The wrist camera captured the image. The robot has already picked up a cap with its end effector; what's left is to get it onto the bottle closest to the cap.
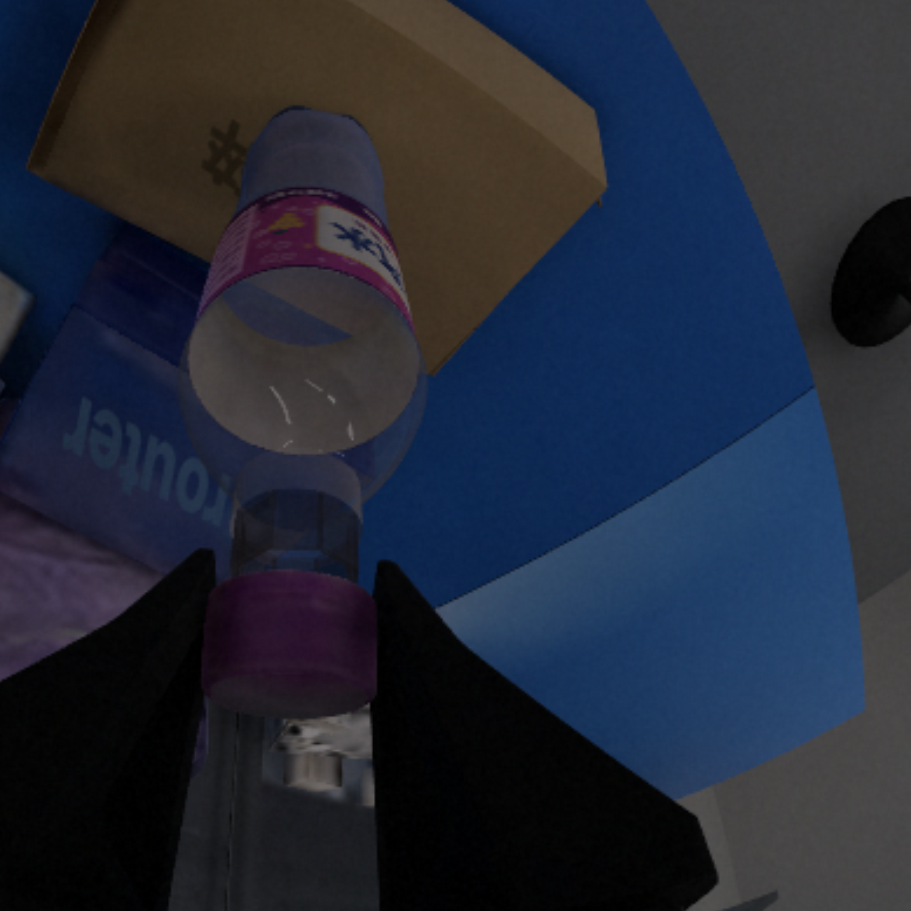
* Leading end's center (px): (291, 608)
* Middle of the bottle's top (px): (294, 582)
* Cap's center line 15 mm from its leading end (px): (288, 687)
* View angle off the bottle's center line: 57°
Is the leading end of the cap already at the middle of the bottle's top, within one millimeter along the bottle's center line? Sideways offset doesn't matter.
No
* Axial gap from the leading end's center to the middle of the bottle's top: 6.0 mm
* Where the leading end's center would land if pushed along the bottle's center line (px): (292, 581)
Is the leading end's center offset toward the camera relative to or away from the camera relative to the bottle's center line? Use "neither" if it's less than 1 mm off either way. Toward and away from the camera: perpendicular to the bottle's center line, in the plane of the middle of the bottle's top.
neither
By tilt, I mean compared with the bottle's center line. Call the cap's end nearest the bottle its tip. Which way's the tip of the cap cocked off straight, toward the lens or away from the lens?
Toward
